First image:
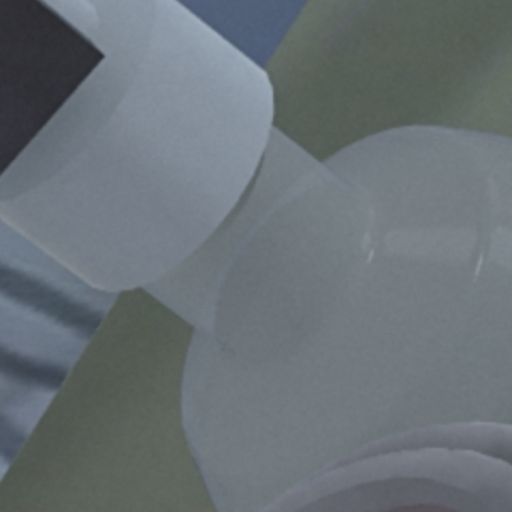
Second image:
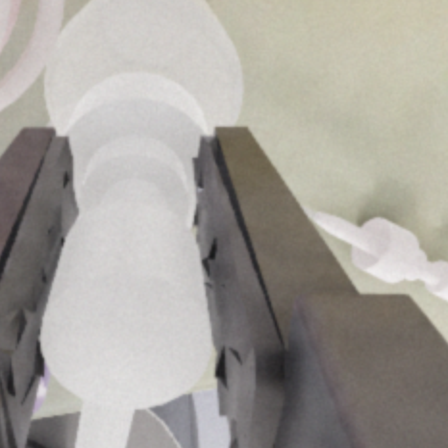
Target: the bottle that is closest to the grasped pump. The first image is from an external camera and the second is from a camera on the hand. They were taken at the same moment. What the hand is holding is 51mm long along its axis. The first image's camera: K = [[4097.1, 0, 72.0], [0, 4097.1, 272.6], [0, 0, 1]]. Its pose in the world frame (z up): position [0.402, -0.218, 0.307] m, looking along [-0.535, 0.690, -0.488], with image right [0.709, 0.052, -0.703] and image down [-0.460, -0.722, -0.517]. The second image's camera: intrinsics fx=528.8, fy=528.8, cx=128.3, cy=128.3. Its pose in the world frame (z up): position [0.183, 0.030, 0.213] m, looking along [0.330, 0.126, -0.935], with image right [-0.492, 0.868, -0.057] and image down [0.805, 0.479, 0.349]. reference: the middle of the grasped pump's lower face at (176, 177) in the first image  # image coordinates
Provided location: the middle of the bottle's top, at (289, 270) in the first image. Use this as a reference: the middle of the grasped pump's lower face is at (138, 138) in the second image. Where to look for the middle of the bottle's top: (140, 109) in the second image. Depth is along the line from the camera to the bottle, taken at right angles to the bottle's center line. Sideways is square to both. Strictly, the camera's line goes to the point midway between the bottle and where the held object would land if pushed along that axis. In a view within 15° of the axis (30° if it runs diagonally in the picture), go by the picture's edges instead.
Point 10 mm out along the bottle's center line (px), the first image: (214, 213)
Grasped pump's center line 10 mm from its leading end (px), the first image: (100, 114)
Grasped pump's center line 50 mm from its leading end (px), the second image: (120, 355)
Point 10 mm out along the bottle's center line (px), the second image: (138, 125)
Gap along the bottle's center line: 15.5 mm
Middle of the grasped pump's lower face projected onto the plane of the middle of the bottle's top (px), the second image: (141, 111)
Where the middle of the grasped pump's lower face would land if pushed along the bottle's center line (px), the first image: (292, 266)
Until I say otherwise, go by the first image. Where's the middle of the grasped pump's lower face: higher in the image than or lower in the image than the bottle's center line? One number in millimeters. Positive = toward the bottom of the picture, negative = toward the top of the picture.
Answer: -0.4
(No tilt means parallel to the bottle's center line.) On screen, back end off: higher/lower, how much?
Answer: Higher, 2.1°
